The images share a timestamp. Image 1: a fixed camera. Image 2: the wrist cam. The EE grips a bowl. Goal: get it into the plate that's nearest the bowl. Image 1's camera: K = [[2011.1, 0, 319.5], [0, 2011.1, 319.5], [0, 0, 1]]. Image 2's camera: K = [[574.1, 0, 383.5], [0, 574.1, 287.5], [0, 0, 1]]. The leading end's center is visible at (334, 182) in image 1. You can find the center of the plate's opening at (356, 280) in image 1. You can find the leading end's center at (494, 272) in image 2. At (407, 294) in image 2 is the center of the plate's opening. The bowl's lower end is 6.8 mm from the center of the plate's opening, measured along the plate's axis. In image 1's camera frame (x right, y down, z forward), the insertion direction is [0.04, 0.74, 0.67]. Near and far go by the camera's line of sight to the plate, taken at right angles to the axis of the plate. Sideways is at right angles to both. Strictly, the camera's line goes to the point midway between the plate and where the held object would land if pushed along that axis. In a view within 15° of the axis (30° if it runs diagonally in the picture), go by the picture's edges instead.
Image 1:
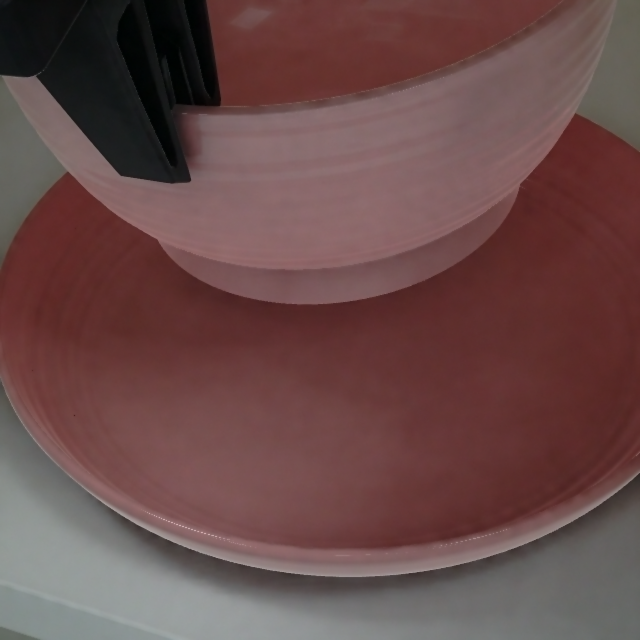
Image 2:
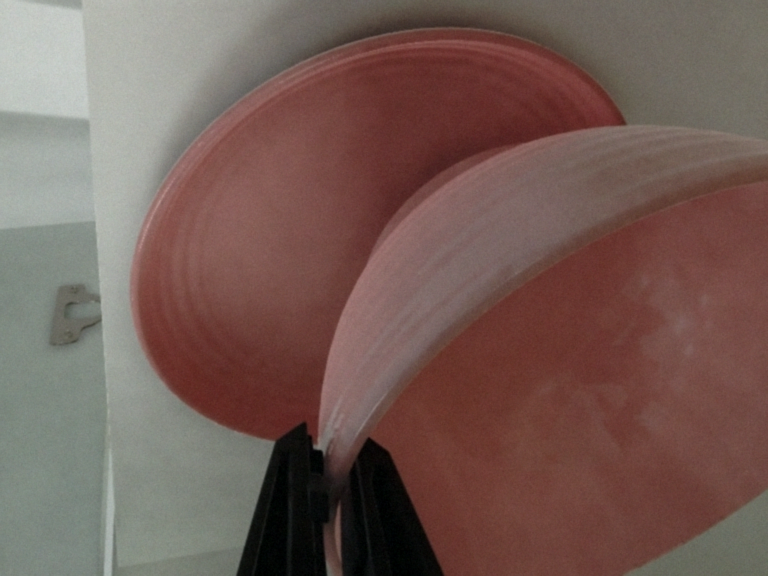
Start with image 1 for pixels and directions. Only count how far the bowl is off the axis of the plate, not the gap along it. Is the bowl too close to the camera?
No.
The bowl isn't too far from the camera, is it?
Yes, it is.
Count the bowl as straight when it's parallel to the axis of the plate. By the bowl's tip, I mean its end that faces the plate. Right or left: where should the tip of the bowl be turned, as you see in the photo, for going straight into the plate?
left
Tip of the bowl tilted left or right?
Right
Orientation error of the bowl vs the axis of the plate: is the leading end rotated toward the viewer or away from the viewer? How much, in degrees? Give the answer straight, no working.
1° toward
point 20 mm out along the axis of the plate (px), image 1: (353, 214)
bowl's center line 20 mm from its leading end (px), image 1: (323, 116)
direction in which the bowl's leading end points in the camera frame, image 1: [0.12, 0.74, 0.66]
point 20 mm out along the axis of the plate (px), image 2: (427, 337)
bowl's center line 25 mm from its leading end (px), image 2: (530, 321)
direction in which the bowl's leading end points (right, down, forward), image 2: [-0.29, -0.60, 0.75]
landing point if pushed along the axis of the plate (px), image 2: (486, 260)
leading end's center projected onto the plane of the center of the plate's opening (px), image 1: (334, 204)
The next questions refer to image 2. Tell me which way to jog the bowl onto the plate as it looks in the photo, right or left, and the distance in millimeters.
Left, 29 millimeters
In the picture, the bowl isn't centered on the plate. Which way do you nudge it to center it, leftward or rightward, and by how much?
Leftward, 29 mm
